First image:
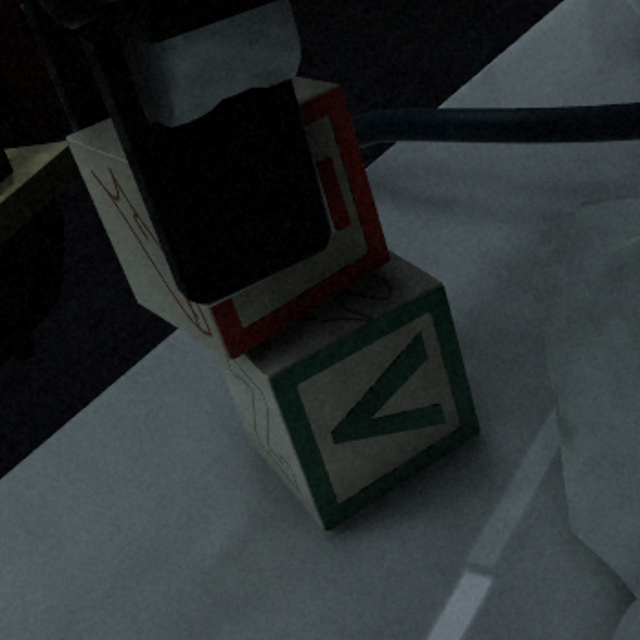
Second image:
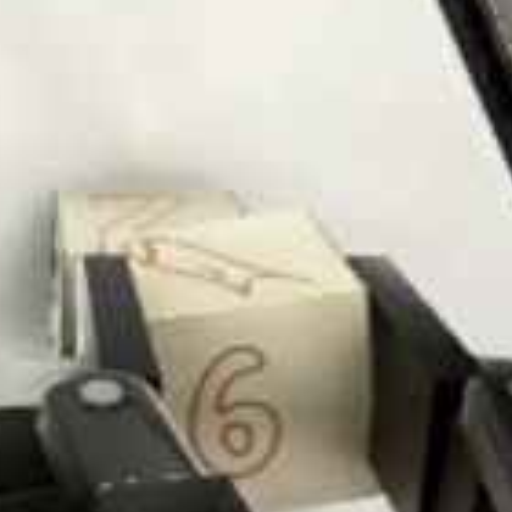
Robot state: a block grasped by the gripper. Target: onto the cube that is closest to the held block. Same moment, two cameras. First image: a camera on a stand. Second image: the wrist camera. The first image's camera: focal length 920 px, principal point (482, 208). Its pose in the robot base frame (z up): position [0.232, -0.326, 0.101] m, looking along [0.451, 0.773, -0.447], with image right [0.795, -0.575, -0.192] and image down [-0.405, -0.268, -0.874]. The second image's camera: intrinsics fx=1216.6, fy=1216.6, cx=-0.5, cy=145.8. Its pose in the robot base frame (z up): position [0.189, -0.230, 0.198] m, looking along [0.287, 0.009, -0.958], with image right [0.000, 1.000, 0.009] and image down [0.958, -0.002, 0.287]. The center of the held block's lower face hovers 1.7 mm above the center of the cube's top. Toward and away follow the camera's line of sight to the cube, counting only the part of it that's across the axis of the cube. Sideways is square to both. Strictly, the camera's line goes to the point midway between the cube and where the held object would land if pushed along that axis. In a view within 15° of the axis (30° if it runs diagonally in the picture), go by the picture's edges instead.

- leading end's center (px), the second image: (212, 314)
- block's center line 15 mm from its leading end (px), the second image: (232, 360)
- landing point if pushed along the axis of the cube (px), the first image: (265, 291)
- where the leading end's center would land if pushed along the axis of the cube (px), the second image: (210, 310)
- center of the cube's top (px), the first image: (314, 291)

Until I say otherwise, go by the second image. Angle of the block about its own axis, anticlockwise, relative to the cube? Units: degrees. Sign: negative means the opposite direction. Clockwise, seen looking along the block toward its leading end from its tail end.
9

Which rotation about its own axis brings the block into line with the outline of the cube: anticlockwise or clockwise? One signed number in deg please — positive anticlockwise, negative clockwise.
-9
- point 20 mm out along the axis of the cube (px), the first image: (276, 177)
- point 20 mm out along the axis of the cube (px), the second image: (181, 407)
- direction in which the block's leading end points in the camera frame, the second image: [-0.01, -0.28, 0.96]
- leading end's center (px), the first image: (262, 282)
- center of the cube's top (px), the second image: (161, 342)

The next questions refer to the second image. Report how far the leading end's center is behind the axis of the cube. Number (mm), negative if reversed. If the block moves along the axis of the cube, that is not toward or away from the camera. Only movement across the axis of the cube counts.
-2.4

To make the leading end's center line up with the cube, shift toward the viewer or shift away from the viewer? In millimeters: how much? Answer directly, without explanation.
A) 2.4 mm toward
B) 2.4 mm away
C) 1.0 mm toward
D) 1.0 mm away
B
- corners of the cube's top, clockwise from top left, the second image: (61, 250), (269, 249), (256, 429), (58, 430)

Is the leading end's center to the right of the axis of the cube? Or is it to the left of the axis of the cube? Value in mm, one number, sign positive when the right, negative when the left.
8.6

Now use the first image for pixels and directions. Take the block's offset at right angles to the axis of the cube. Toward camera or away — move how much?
5.5 mm toward the camera.
